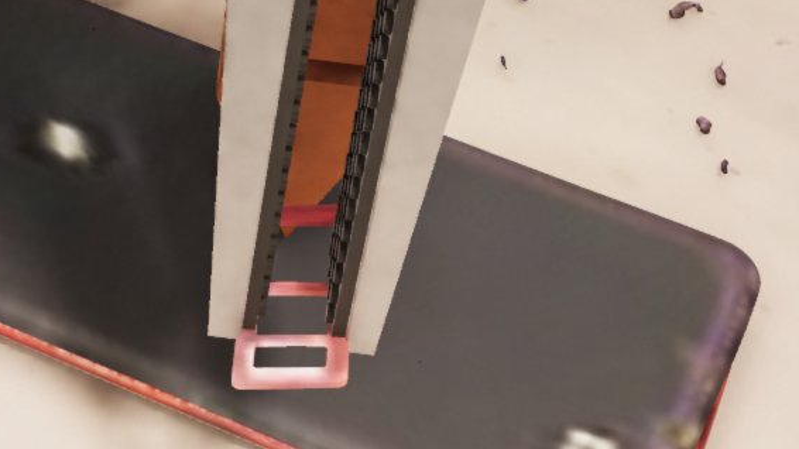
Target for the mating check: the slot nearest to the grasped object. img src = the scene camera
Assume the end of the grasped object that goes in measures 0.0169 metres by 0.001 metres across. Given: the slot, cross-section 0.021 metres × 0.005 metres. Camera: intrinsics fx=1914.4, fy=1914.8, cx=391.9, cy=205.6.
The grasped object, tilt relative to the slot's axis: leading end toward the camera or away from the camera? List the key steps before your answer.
If it were straight, the grasped object would be seen about 47° from end-on
It's seen about 40° from end-on
Its back end leans 47 - 40 = 7° toward the camera, so its leading end points away from the camera
Final answer: away

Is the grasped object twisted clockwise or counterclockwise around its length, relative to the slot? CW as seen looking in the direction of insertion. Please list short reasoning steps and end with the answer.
Across its leading end, its midline runs from [251, 204] to [356, 207]
Matched to the slot, that would run from [251, 200] to [356, 211]
So it's rolled about 6° counterclockwise
Final answer: counterclockwise

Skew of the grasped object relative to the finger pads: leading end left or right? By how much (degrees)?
1° left

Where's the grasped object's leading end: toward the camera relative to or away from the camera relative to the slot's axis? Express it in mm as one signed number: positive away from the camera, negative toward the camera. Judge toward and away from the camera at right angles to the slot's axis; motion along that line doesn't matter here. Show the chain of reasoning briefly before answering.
Leading end at [303, 205], slot at [312, 70]
Gap along the axis ≈ 34.0 mm
Pushed straight in, it lands at [314, 55]
Its miss has a component of 14.4 px toward the camera
Scale that way ≈ 4.41 px/mm
Offset = 14.4 / 4.41 = 3.3 mm
Final answer: -3.3

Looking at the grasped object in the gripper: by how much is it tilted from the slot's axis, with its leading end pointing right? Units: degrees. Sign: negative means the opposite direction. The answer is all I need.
-1

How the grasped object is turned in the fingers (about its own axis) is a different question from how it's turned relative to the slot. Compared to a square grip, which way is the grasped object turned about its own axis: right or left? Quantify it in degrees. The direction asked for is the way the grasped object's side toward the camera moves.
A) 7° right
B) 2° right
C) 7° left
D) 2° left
C
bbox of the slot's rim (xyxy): [249, 51, 376, 88]
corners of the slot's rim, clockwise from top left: [251, 51], [376, 66], [372, 88], [249, 73]
